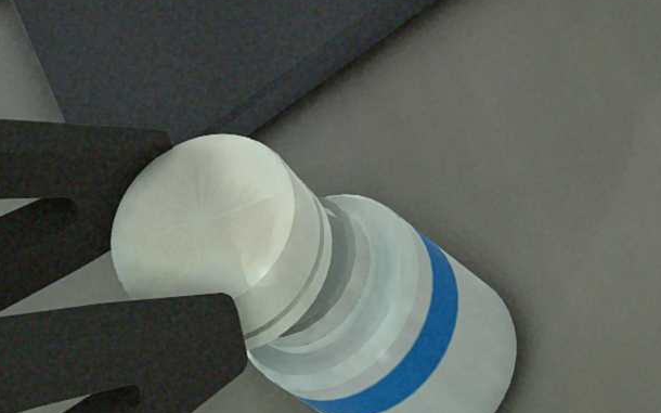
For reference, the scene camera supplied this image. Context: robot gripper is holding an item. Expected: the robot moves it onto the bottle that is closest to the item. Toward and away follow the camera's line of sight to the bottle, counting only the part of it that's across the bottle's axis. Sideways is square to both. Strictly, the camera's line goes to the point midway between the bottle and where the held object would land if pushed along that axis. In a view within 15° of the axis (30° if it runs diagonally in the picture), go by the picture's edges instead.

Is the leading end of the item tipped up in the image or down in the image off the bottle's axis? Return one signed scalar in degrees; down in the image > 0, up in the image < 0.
7

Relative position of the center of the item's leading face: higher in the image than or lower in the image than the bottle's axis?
lower

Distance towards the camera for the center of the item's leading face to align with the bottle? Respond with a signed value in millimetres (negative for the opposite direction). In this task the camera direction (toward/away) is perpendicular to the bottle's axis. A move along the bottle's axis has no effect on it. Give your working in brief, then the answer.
Leading end at (236, 261), bottle at (289, 265)
Gap along the axis ≈ 8.6 mm
Pushed straight on, it lands at (271, 286)
Its miss has a component of 2.7 px away from the camera
Scale that way ≈ 5.53 px/mm
Offset = 2.7 / 5.53 = 0.5 mm
Answer: 0.5

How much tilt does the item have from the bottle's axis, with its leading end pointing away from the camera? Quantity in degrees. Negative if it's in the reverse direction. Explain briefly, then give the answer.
Leading end at (236, 261)
10 mm back along its center line: (207, 228)
If it were straight, that would be at (195, 231)
The difference has a component of 6.5 px towards the camera
At about 5.56 px/mm, that's 6.5 / 5.56 = 1.2 mm
Its tail end leans asin(1.2 / 10) = 7° that way, so its leading end points away from the camera
Answer: 7

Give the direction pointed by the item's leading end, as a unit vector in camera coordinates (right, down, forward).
[0.40, 0.45, 0.80]

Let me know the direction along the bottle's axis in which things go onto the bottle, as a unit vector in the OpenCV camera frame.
[0.55, 0.41, 0.73]

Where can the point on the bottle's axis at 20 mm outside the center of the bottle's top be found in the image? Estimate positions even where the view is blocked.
(209, 205)
